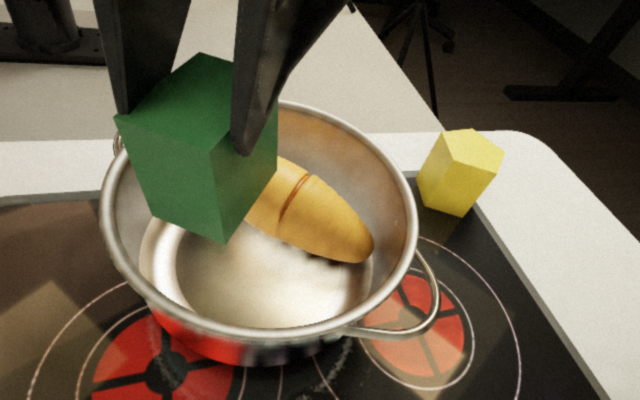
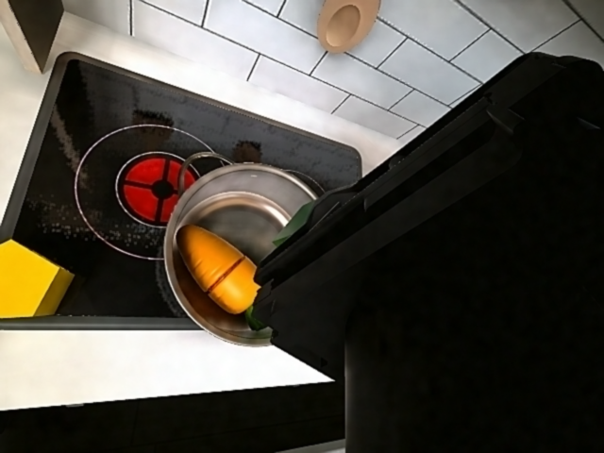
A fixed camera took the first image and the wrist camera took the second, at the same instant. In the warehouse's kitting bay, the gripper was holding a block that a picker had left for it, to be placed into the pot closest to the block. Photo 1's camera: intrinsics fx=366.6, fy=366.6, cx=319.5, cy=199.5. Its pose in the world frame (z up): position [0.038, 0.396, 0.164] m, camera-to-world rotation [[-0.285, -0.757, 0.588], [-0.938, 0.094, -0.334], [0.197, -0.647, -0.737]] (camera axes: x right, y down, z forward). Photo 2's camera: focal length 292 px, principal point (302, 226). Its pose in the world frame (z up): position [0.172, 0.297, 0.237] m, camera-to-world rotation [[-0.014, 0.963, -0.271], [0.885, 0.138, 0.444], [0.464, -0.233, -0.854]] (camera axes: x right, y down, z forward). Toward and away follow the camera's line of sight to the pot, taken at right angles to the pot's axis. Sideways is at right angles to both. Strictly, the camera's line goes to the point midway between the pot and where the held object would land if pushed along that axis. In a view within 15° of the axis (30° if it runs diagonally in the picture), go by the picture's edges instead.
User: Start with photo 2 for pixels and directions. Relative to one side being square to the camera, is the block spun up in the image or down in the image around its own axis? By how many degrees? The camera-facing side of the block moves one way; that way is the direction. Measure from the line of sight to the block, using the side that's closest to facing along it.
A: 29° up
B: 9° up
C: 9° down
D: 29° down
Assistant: D
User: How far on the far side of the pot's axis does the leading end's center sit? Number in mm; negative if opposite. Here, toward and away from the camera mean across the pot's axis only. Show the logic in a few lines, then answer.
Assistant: Photo 2: leading end at (300, 236), pot at (265, 248)
Photo 1: leading end at (219, 191), pot at (272, 186)
Let g be the gap along the axis, d the offset away from photo 2's camera, and s the offset downward in photo 2
s ≈ 3.0 mm
In photo 2 it looks 24.9 mm out along the axis: 0.39 g + 0.92 d - 0.02 s = 24.9
In photo 1 it looks -4.6 mm out along the axis: 0.68 g - 0.54 d + 0.5 s = -4.6
Solving: g = 9.4 mm, d = 23.1 mm
=> 23.1
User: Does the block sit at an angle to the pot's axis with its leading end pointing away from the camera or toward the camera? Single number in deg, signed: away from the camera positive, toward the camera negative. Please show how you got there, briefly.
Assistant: If it were straight, the block would be seen about 30° from end-on
It's seen about 35° from end-on
Its back end leans 35 - 30 = 5° away from the camera, so its leading end points toward the camera
=> -5
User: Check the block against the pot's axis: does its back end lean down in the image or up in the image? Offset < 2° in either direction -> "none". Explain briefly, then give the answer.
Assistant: Leading end at (300, 236)
10 mm back along its center line: (309, 234)
If it were straight, that would be at (307, 233)
The difference has a component of 1.0 px down in the image
At about 1.54 px/mm, that's 1.0 / 1.54 = 0.6 mm
Its back end leans asin(0.6 / 10) = 3° that way, so its leading end points up in the image
=> down
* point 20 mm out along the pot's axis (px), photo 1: (278, 148)
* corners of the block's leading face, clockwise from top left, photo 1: (214, 147), (277, 170), (225, 245), (152, 215)
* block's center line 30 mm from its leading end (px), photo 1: (207, 121)
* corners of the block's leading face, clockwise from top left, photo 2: (302, 205), (326, 232), (298, 270), (271, 241)
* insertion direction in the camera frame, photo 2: [-0.46, 0.23, 0.85]
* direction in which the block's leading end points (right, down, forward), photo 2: [-0.55, 0.20, 0.81]
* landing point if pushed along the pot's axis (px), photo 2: (294, 239)
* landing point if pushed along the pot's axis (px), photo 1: (219, 208)
